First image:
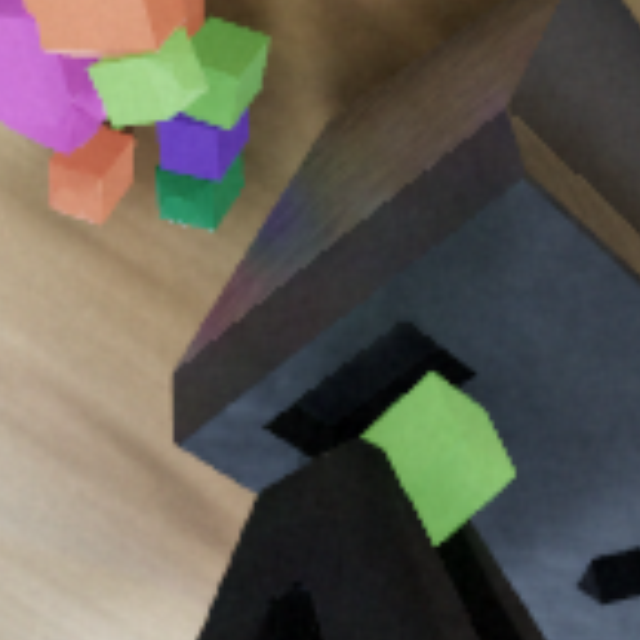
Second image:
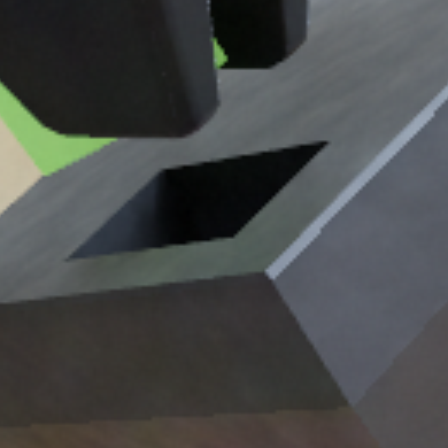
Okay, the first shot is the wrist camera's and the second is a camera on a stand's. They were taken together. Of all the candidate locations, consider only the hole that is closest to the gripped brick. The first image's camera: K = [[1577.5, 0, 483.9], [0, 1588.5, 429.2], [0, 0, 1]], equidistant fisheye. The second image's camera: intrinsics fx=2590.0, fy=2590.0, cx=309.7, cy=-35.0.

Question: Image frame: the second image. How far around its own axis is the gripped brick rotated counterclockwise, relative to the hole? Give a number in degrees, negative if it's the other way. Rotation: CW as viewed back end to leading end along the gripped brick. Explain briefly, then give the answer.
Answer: Across its leading end, its midline runs from (100, 147) to (174, 84)
Matched to the hole, that would run from (100, 147) to (174, 84)
So it's rolled about 0°
So: 0
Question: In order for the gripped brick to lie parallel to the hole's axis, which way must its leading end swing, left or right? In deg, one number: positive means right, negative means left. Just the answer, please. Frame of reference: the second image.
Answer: -4
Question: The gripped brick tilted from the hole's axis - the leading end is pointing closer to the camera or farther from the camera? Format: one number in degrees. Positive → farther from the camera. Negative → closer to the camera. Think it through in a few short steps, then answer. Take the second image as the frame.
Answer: If it were straight, the gripped brick would be seen about 75° from end-on
It's seen about 84° from end-on
Its back end leans 84 - 75 = 9° farther from the camera, so its leading end points closer to the camera
So: -9
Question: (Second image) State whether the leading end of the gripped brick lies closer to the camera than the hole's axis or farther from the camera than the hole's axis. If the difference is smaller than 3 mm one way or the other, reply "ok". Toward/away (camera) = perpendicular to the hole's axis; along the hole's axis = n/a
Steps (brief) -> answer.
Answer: The second image: leading end at (138, 115), hole at (195, 201)
The first image: leading end at (397, 445), hole at (369, 400)
Let g be the gap along the axis, d the offset away from the second image's camera, and s the offset to the right in the second image
s ≈ -0.1 mm
In the second image it looks 7.0 mm out along the axis: 0.95 g + 0.3 d = 7.0
In the first image it looks 2.0 mm across the axis (right is positive): 1.0 d + 0.03 s = 2.0
Solving: g = 6.7 mm, d = 2.0 mm
So: ok
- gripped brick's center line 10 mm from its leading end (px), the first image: (427, 516)
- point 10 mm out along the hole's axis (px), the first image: (381, 475)
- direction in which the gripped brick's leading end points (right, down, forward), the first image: [-0.31, -0.63, 0.71]
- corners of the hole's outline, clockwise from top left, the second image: (64, 260), (161, 169), (331, 139), (233, 237)
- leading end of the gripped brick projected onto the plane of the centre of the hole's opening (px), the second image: (188, 195)
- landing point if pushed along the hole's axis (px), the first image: (389, 395)
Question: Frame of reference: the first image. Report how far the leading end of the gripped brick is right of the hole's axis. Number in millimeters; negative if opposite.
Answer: 2.0
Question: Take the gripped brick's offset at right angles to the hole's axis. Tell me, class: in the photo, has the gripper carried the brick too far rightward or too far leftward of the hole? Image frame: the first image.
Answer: It has carried it too far rightward.
